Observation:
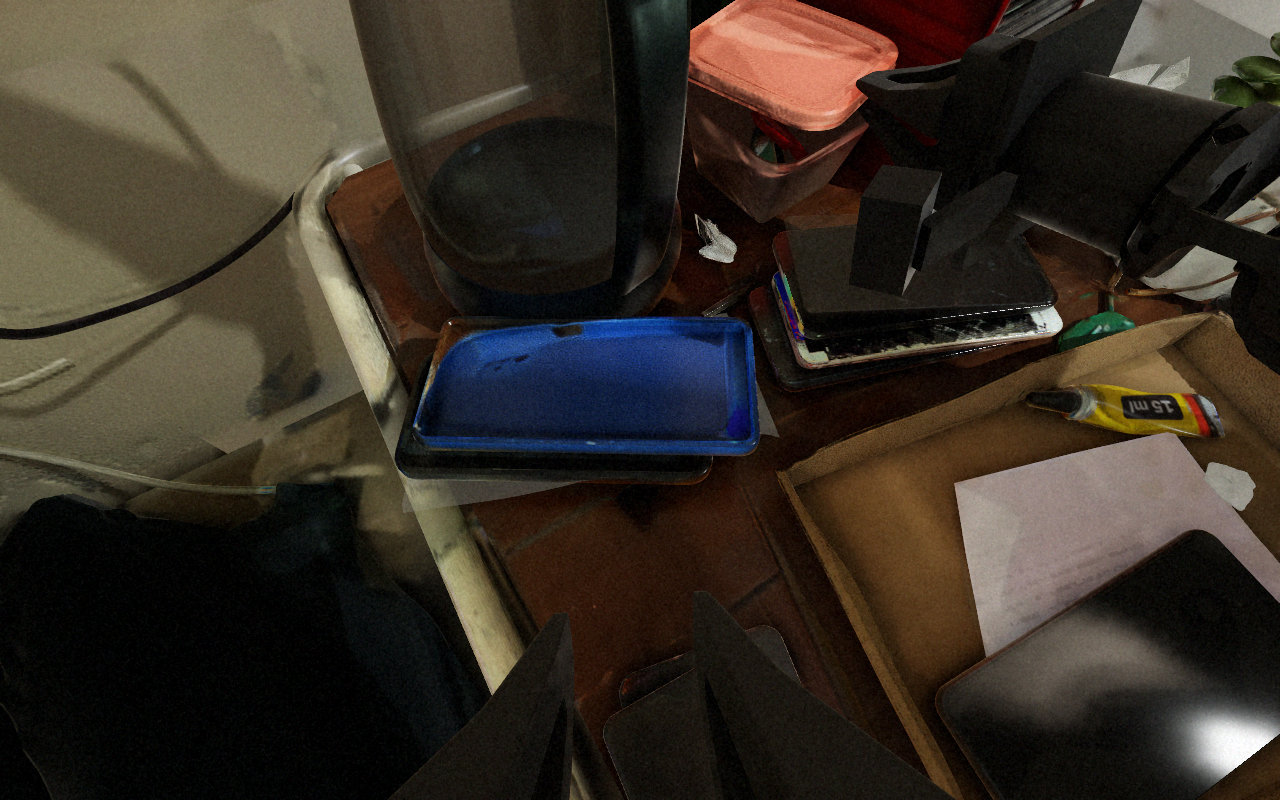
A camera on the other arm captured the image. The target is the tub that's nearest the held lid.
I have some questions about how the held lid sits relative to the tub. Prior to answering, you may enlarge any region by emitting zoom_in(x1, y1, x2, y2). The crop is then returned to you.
zoom_in(580, 0, 930, 350)
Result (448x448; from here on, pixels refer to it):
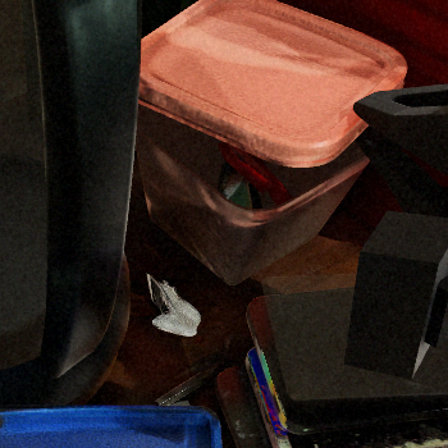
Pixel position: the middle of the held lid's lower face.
(261, 79)
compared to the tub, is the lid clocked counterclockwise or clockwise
counterclockwise
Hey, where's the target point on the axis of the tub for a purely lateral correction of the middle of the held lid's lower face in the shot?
(267, 70)
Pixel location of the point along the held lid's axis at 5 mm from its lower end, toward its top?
(264, 68)
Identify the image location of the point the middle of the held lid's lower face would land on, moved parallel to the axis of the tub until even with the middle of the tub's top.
(249, 136)
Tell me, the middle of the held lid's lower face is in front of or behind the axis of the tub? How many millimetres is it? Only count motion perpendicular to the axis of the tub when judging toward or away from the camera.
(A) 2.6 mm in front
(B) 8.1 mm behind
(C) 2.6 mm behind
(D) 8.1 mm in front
D
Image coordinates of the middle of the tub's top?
(254, 126)
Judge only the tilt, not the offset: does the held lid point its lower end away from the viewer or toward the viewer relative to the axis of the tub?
Toward
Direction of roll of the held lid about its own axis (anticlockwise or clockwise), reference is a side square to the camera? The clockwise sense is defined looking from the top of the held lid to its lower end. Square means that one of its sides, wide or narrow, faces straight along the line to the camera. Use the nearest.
Clockwise
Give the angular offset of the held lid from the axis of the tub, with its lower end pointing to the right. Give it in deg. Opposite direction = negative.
-1
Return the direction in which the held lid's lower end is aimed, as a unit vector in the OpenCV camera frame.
[-0.03, 0.51, 0.86]
